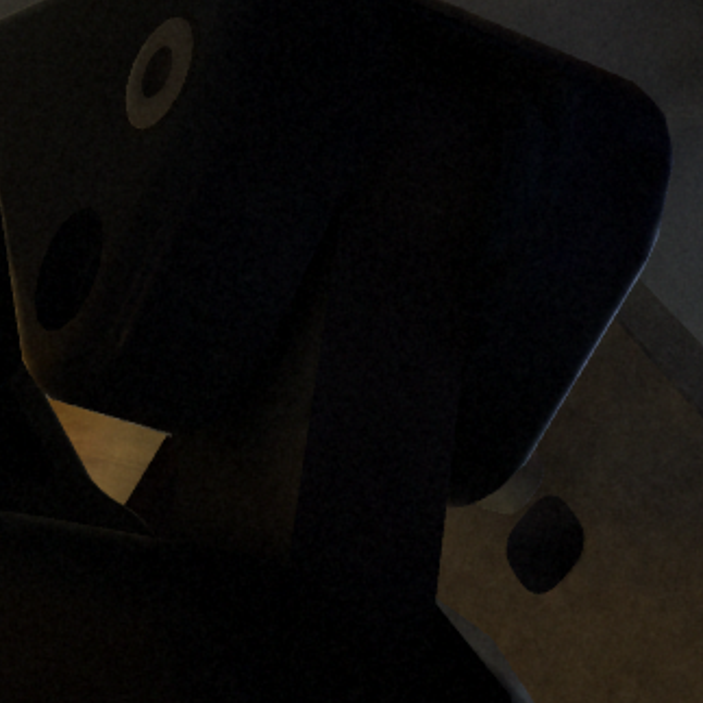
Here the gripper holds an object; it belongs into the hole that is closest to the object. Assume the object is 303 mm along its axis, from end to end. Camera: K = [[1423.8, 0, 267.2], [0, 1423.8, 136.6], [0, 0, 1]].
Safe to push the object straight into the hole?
No. Tilt the object's tail end 5° towards the camera, pivoting on its leading end. Shift the object 8.1 mm down in the image and 2.7 mm towards the camera. Then guide it straight in.

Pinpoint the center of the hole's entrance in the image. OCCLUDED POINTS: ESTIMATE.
(544, 544)

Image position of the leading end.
(519, 478)

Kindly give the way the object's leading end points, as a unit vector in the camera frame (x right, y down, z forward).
[0.79, 0.34, 0.51]

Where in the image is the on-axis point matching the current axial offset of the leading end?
(518, 536)

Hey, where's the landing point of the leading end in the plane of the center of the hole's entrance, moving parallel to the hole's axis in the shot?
(544, 486)
